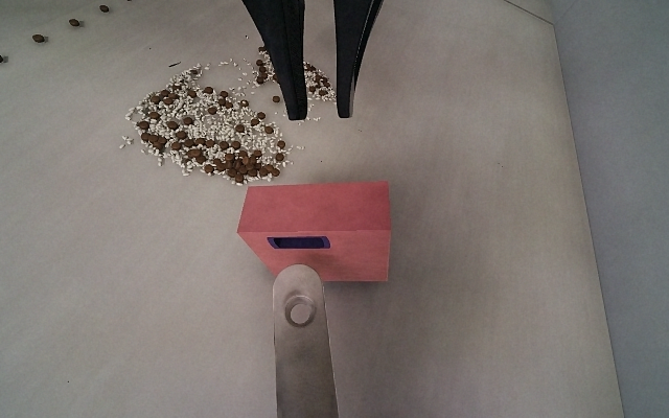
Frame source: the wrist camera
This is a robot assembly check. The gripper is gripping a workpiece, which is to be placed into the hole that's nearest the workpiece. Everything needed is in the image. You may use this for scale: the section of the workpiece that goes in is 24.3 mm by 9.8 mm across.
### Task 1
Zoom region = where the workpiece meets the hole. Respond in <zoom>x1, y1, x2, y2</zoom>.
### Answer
<zoom>180, 178, 420, 418</zoom>
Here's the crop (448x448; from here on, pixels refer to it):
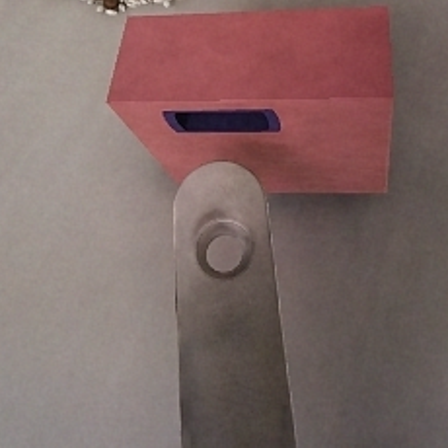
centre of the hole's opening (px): (222, 121)
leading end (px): (217, 164)
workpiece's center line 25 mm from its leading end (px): (225, 259)
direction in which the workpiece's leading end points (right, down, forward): [-0.14, -0.84, 0.52]
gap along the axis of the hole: 0.013 m
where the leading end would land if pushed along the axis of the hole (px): (222, 121)
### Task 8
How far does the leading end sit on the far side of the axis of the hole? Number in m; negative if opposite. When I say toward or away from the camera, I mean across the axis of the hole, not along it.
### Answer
0.000
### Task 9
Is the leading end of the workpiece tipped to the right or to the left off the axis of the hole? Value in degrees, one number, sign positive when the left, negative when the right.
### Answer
10.8
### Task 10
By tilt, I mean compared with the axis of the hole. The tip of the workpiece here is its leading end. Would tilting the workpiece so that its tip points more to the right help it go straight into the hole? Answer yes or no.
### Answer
yes
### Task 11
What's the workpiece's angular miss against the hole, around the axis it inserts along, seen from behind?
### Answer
11.5 degrees clockwise
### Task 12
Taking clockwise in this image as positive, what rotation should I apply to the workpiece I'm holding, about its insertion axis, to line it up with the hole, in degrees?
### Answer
-11.5°
